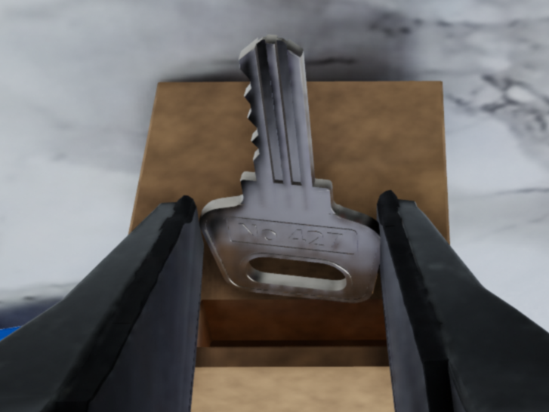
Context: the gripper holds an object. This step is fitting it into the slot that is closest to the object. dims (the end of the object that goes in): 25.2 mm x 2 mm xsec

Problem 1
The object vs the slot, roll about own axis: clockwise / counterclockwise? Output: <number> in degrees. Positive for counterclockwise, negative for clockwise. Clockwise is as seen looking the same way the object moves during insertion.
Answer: -8
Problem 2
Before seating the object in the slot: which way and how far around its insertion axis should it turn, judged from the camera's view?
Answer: counterclockwise 8°
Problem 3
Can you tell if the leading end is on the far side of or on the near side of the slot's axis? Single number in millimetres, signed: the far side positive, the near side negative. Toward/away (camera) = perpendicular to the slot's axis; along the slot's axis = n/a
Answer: 4
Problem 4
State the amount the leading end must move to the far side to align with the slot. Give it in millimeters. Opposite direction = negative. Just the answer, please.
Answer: -4
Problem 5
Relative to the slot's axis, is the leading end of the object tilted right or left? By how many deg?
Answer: 0 degrees
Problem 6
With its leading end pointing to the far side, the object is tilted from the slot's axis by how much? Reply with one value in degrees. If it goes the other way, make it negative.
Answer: -1
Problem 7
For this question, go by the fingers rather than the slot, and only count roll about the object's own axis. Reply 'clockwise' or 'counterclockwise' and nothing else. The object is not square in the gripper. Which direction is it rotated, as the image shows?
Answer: clockwise
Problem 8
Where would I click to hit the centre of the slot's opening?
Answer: (300, 322)
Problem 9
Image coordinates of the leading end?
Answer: (299, 292)
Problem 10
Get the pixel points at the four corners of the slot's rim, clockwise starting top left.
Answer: (198, 299), (405, 299), (406, 346), (192, 347)
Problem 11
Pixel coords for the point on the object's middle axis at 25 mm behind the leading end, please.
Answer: (286, 186)
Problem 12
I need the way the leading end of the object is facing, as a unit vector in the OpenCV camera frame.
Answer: [0.00, 0.67, 0.75]
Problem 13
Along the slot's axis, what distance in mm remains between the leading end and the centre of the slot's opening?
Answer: 2 mm
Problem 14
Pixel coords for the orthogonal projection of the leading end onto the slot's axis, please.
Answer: (299, 315)
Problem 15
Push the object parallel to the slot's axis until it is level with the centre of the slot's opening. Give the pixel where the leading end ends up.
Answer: (300, 299)
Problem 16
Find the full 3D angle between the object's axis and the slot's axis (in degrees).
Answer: 1
